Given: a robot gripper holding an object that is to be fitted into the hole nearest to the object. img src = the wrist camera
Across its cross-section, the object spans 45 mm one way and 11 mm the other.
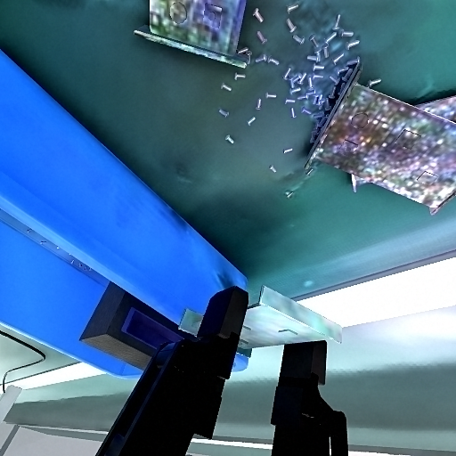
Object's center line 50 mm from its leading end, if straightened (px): (303, 319)
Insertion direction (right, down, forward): [-0.77, 0.33, 0.55]
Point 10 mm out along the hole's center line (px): (170, 335)

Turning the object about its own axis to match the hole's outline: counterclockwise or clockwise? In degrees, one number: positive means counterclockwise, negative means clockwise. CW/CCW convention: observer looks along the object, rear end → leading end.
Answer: -2

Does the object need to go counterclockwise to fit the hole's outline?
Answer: No
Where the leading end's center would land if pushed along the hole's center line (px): (161, 343)
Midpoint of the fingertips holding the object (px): (270, 316)
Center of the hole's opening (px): (160, 337)
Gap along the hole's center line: 46.6 mm
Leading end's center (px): (217, 333)

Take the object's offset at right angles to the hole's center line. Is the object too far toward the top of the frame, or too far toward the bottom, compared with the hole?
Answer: Too far toward the bottom

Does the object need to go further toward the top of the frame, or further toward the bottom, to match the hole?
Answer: Further toward the top

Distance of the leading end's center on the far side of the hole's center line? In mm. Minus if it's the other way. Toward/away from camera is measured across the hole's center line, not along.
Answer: 0.9

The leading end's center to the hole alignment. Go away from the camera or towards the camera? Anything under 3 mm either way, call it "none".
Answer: none
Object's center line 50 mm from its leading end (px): (280, 320)
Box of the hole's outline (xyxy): [125, 310, 188, 362]

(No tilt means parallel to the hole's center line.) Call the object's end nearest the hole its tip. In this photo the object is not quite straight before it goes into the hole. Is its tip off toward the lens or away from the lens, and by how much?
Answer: Away from the lens, 19°
